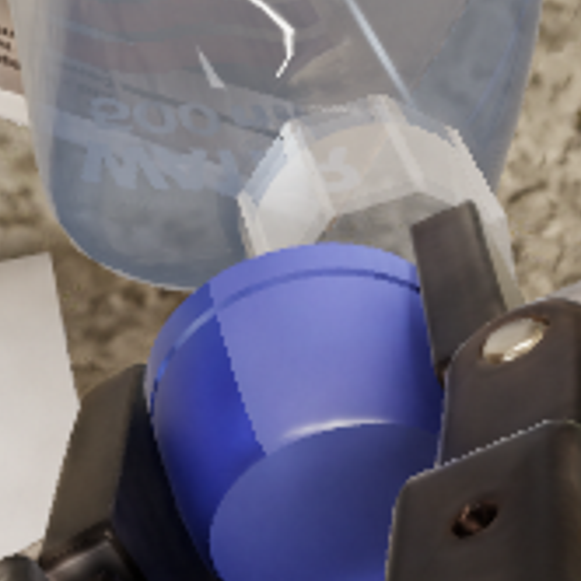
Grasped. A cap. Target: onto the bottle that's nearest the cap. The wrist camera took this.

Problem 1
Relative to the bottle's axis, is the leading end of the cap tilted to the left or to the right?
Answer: Right
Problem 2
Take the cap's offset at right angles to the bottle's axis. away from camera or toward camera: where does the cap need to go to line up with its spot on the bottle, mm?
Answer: toward camera, 2 mm
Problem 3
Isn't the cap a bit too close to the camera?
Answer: No
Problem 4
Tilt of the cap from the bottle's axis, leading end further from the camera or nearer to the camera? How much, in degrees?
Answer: 3.9° nearer
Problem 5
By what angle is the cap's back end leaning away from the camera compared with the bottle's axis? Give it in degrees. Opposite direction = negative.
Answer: 3.9
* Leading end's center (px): (303, 364)
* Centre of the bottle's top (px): (395, 291)
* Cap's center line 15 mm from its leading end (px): (334, 472)
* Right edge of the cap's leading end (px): (455, 310)
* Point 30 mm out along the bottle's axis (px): (484, 492)
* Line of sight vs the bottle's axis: 38.3°
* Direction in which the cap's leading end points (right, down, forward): [-0.19, -0.64, 0.74]
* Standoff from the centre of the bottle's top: 0.3 cm
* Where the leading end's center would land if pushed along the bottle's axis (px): (297, 344)
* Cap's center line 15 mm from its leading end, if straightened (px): (337, 463)
